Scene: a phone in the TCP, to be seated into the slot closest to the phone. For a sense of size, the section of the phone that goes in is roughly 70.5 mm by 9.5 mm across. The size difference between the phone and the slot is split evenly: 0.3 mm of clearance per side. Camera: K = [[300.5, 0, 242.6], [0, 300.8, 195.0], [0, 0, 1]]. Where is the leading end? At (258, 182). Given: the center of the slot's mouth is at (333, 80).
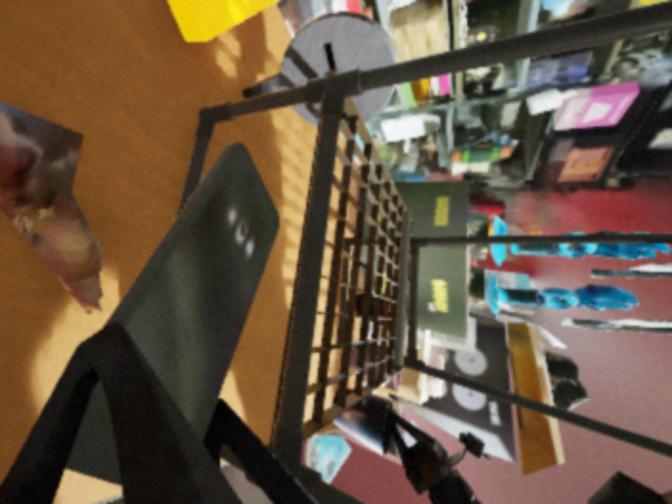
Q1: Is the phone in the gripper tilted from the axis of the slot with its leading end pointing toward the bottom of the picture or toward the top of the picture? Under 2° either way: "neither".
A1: neither
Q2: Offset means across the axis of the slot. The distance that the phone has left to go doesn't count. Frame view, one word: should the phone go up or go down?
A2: down
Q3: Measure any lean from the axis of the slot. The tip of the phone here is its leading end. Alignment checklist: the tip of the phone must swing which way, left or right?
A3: right
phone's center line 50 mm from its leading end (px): (228, 244)
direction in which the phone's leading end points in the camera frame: [0.35, -0.68, 0.65]
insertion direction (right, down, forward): [0.47, -0.63, 0.62]
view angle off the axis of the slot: 26°
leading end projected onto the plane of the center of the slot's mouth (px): (335, 75)
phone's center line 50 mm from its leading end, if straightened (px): (217, 239)
